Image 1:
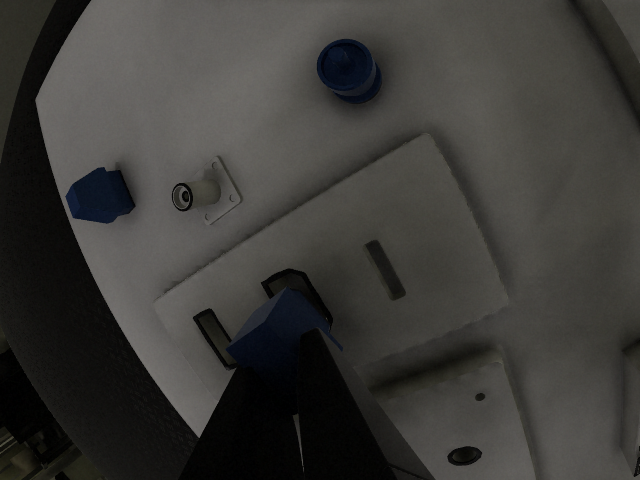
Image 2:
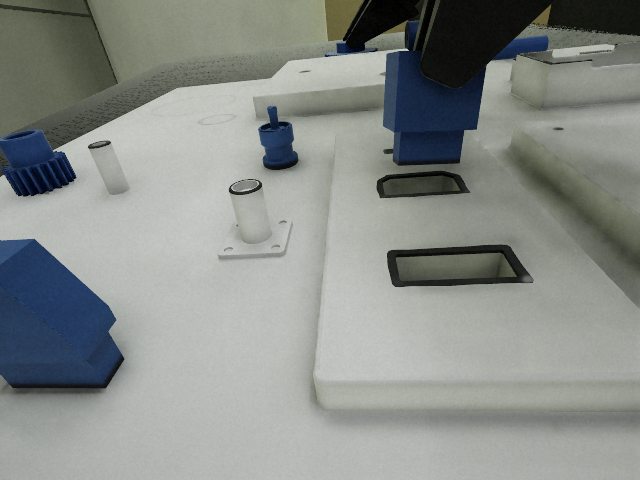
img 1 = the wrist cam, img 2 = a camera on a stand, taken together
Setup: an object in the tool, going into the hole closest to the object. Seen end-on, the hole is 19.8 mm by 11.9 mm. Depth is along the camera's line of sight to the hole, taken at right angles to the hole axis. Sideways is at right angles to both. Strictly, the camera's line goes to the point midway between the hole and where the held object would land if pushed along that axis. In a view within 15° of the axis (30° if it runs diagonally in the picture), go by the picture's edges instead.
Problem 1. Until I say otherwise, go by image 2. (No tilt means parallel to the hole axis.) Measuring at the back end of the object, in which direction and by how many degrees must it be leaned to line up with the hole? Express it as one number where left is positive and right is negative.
+3°
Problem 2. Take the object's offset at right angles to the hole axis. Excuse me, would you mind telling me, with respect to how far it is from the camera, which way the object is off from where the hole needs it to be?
Too far from the camera
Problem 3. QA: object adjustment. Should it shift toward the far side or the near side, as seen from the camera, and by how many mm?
Near side, 3.5 mm
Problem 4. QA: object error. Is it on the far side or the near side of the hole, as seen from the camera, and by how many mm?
Far side, 3.5 mm
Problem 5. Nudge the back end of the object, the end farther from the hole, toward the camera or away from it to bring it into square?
Toward the camera
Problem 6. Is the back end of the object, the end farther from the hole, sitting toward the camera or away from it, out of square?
Away from it
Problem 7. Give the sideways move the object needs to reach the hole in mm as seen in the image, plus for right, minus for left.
-0.9 mm
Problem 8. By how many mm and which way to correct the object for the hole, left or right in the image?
0.9 mm left
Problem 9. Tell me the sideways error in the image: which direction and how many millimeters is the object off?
Right, 0.9 mm
